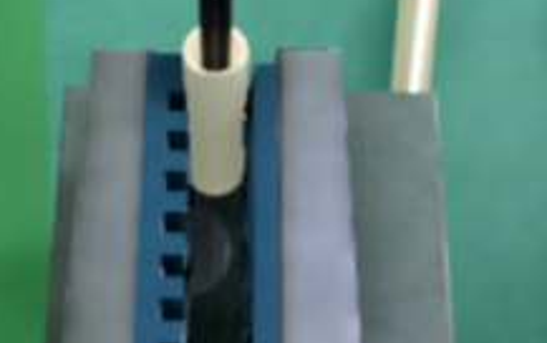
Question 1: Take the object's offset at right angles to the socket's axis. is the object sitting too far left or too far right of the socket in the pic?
too far right
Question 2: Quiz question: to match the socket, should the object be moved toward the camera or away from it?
Toward it
